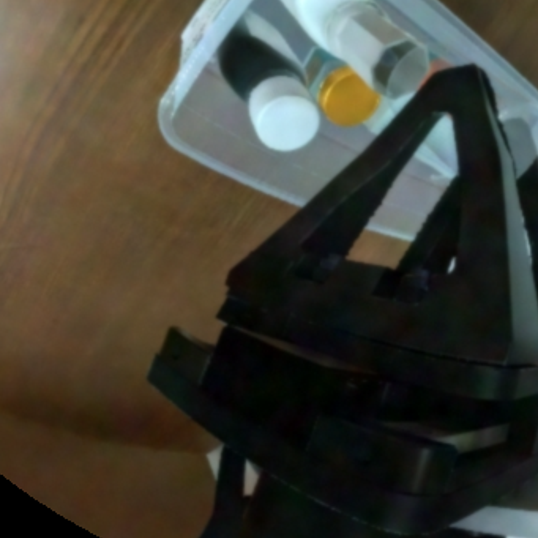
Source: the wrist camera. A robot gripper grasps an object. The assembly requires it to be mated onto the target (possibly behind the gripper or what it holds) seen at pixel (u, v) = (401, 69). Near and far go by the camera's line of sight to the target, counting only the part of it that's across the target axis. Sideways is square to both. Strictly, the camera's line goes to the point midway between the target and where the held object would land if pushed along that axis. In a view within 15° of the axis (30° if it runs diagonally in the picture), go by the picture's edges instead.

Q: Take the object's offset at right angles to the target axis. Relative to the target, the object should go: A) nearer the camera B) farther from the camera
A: A
